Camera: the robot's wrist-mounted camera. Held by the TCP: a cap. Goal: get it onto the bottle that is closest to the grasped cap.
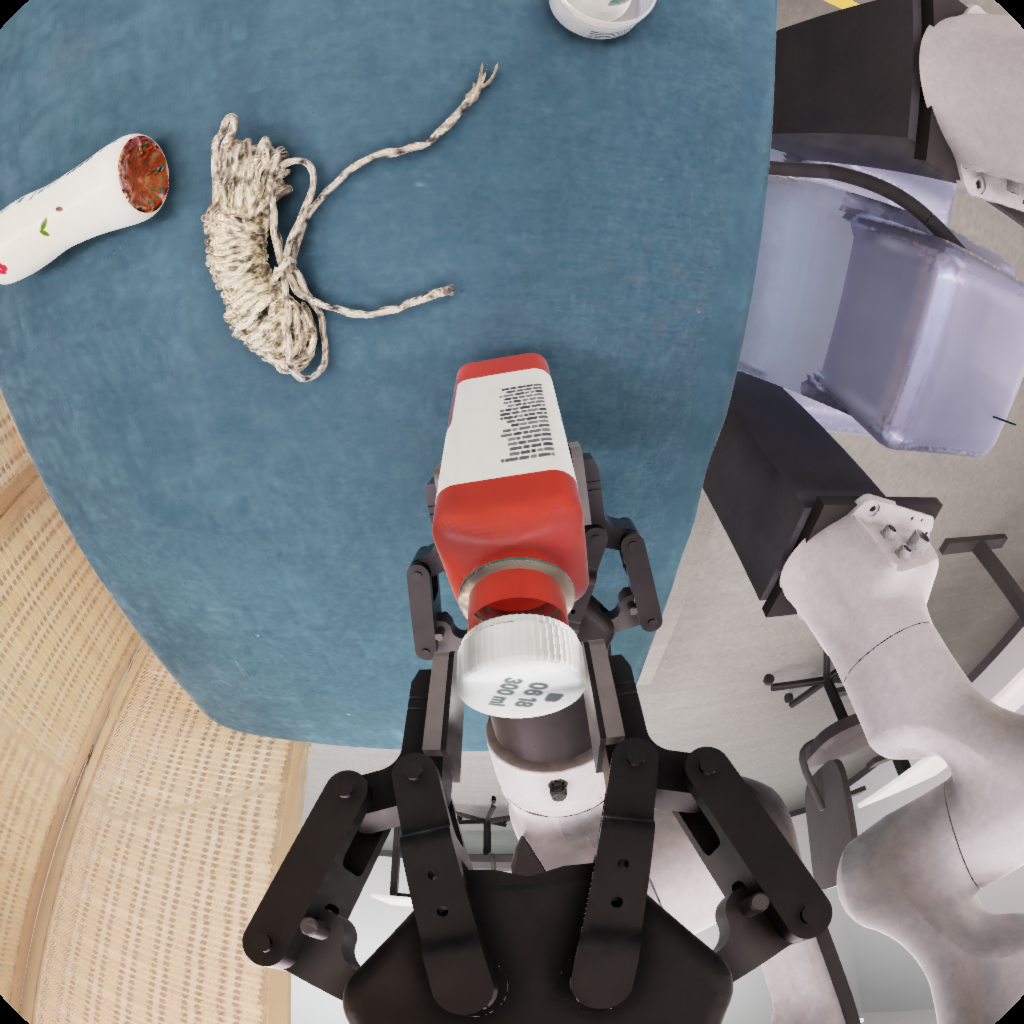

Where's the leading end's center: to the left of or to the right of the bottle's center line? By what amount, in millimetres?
right, 0.2 mm

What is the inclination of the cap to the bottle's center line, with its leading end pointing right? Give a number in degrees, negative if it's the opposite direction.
0

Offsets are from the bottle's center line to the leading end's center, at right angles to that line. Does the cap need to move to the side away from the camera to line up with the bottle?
Yes

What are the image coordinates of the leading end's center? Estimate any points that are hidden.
[519, 647]

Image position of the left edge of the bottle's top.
[457, 604]

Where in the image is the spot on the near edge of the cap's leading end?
[517, 612]

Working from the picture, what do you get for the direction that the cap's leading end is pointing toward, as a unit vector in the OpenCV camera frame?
[-0.04, -0.66, 0.75]

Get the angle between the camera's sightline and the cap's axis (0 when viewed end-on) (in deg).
58 deg

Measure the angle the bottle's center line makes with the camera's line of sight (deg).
50 deg

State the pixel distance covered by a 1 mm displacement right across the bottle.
2.8

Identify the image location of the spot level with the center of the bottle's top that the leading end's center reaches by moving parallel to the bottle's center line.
[517, 598]
